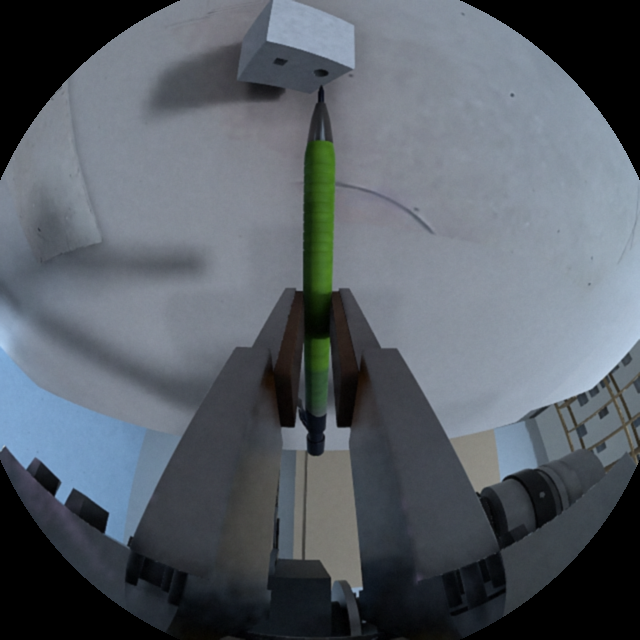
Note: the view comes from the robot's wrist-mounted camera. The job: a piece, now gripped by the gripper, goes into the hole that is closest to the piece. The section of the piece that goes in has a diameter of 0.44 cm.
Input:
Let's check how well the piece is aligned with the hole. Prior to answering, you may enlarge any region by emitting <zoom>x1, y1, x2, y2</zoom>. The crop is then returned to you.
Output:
<zoom>290, 60, 390, 160</zoom>
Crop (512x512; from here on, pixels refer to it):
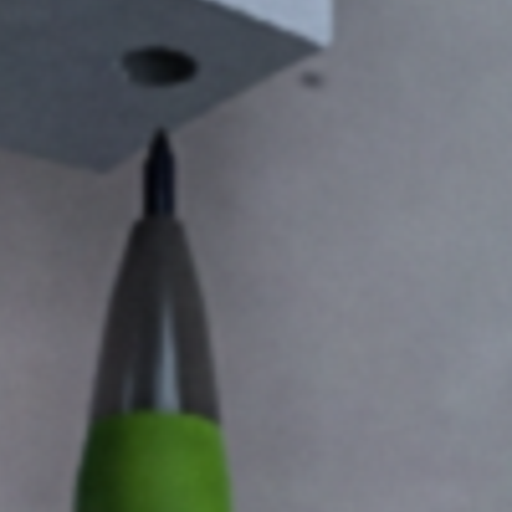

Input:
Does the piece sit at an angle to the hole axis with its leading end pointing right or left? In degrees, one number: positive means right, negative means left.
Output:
0

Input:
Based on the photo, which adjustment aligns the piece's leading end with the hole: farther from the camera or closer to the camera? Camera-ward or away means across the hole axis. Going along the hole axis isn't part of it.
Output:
Closer

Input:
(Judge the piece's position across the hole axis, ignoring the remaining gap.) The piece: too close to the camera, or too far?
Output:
Too far

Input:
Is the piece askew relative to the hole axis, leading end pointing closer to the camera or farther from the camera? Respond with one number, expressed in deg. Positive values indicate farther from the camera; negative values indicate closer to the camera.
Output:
1

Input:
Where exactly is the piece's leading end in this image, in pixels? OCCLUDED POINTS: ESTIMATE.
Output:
(160, 128)

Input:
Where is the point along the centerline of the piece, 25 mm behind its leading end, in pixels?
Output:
(151, 460)

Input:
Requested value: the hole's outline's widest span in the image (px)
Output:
84 px

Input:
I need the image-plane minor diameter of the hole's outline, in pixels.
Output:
39 px

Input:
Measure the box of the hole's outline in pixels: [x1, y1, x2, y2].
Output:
[114, 47, 198, 86]

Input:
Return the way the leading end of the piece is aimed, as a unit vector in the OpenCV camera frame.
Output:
[0.02, -0.91, -0.41]

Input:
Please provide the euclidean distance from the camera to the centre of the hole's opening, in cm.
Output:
8.8 cm

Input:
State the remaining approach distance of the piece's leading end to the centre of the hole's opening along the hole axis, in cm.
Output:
0.28 cm

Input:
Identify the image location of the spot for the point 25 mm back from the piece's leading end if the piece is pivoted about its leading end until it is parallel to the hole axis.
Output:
(148, 462)

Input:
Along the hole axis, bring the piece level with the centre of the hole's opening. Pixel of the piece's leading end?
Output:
(162, 96)
